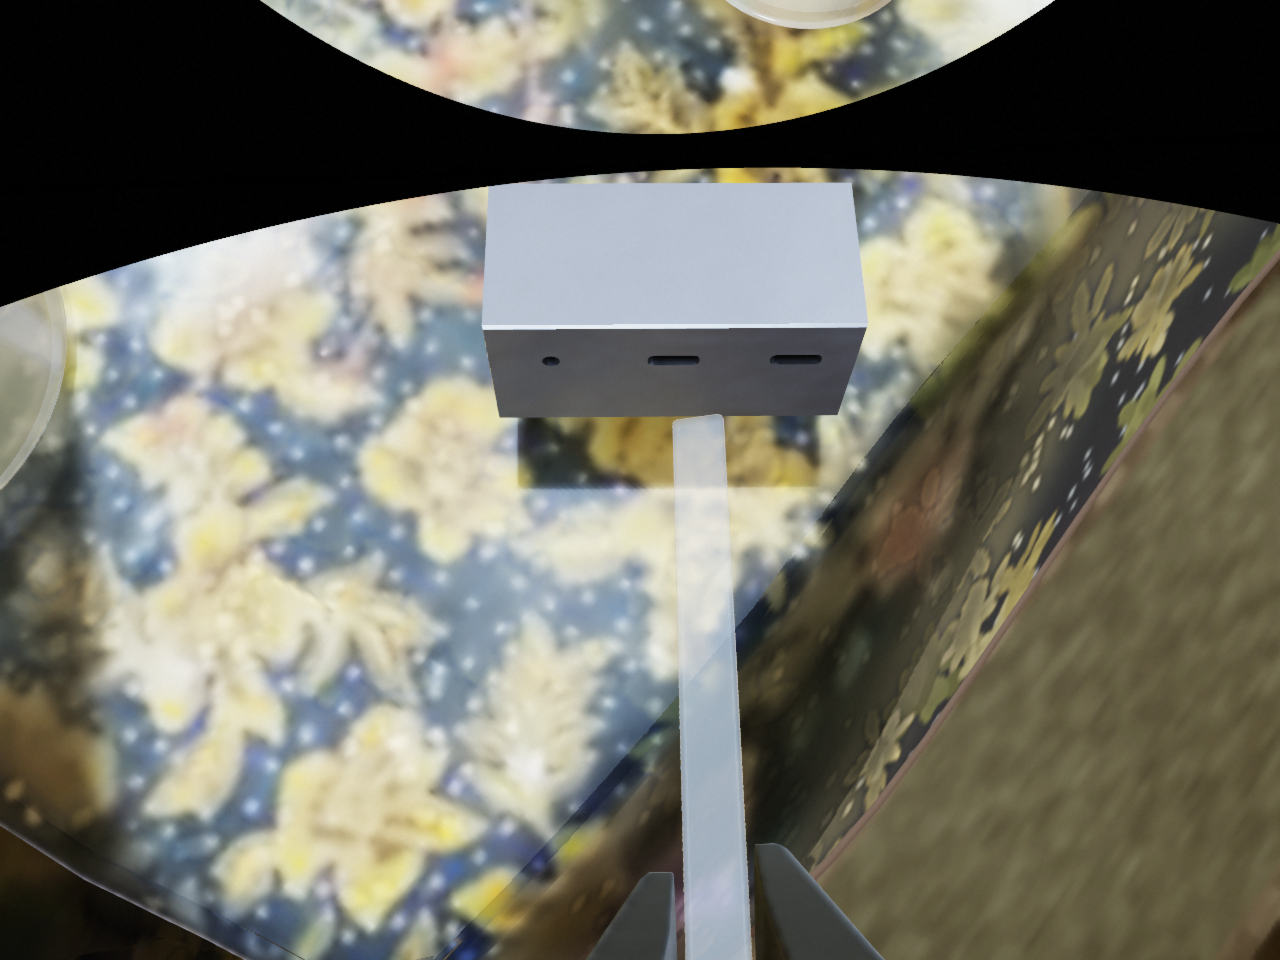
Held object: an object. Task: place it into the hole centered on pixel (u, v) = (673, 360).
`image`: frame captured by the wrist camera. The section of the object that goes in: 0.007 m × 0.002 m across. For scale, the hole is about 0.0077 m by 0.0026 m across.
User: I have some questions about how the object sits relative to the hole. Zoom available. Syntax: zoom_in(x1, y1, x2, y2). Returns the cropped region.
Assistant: zoom_in(390, 230, 820, 660)
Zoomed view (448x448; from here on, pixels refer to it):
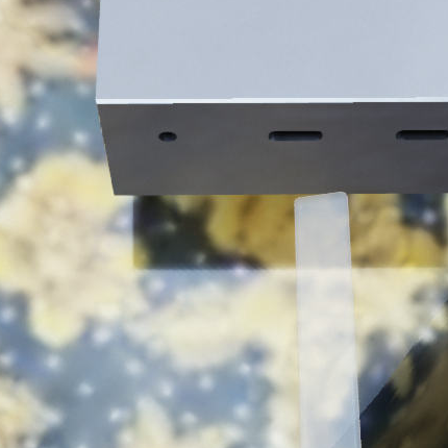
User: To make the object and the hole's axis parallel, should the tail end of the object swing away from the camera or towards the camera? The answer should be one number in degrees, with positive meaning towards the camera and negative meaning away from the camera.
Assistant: -6
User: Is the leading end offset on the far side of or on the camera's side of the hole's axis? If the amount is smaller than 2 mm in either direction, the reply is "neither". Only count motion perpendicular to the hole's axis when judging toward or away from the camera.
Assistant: Camera's side
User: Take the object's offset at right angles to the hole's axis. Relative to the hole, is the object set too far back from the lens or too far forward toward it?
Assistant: Too far forward toward the lens, 8.1 mm.
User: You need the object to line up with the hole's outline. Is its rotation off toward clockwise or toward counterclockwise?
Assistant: It's off toward counterclockwise.
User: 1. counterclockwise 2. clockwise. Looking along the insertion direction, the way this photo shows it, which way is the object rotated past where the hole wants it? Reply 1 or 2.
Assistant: 1
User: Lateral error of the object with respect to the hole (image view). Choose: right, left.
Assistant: Right
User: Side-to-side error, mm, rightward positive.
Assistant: 3.1 mm
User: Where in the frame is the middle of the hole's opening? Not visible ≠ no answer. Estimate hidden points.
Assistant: (295, 135)
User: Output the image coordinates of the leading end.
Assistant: (320, 196)
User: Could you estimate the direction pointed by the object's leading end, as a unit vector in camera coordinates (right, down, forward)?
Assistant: [-0.01, -0.85, 0.53]
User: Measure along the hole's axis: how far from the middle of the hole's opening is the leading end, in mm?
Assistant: 14.3 mm
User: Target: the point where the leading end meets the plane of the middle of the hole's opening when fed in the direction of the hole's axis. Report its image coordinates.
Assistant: (316, 103)
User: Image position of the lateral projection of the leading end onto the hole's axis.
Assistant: (298, 226)
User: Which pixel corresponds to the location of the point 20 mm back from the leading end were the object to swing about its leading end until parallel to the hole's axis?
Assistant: (327, 339)
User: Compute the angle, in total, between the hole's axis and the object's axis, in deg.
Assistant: 6
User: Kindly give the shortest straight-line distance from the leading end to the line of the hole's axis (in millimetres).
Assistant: 8.6
